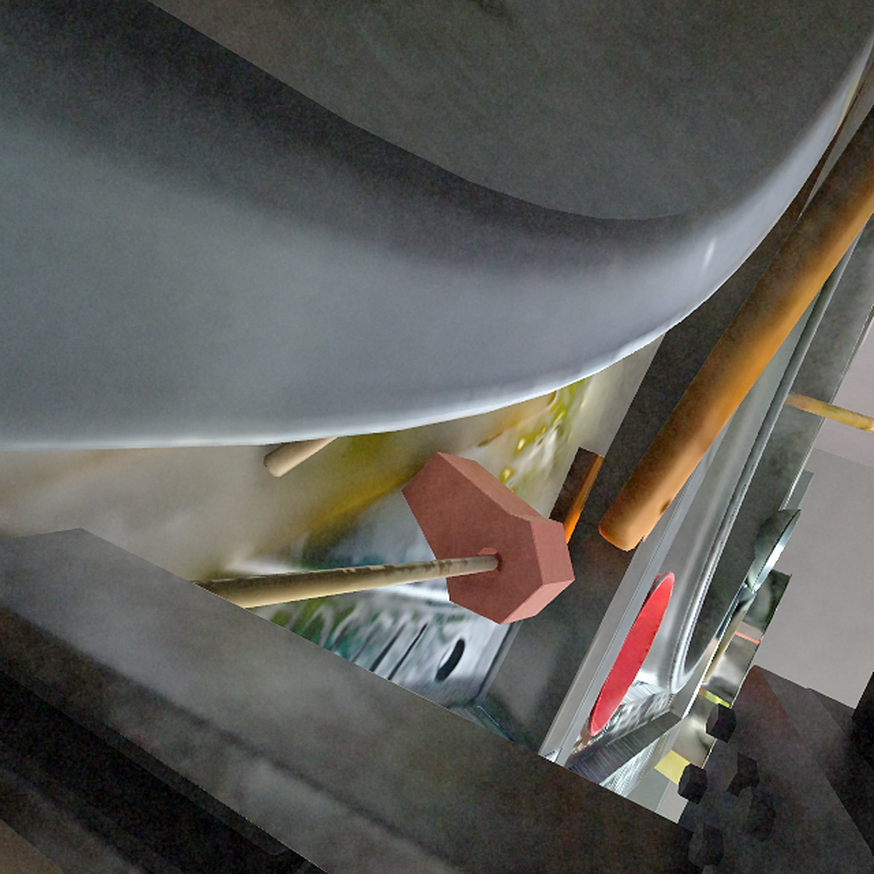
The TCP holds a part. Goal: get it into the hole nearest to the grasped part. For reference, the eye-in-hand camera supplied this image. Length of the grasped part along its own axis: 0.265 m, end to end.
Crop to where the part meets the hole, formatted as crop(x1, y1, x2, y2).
crop(450, 490, 590, 630)
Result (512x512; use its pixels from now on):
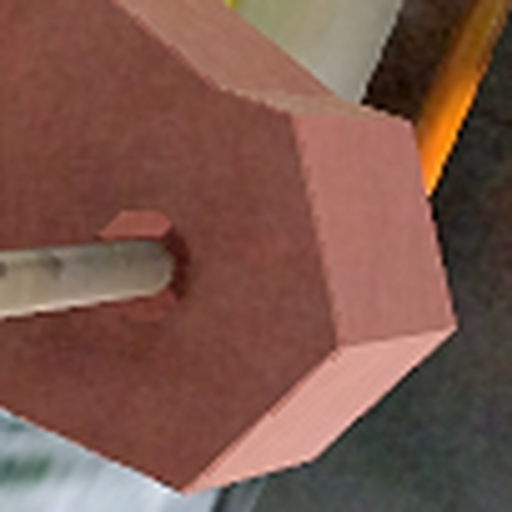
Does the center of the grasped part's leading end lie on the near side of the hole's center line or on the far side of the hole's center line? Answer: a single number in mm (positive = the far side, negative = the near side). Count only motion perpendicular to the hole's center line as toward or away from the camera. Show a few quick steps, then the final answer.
Leading end at [153, 265], hole at [140, 265]
Gap along the axis ≈ 0.5 mm
Pushed straight in, it lands at [156, 265]
Its miss has a component of 16.3 px to the near side
Scale that way ≈ 10.33 px/mm
Offset = 16.3 / 10.33 = 1.6 mm
Final answer: -1.6
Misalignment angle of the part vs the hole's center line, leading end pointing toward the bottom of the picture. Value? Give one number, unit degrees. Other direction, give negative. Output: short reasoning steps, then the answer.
Leading end at [153, 265]
20 mm back along its center line: [42, 278]
If it were straight, that would be at [46, 273]
The difference has a component of 4.7 px toward the bottom of the picture
At about 12.8 px/mm, that's 4.7 / 12.8 = 0.4 mm
Its tail end leans asin(0.4 / 20) = 1° that way, so its leading end points toward the top of the picture
Final answer: -1
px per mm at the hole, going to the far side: 10.3
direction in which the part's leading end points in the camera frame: [0.52, 0.12, 0.85]
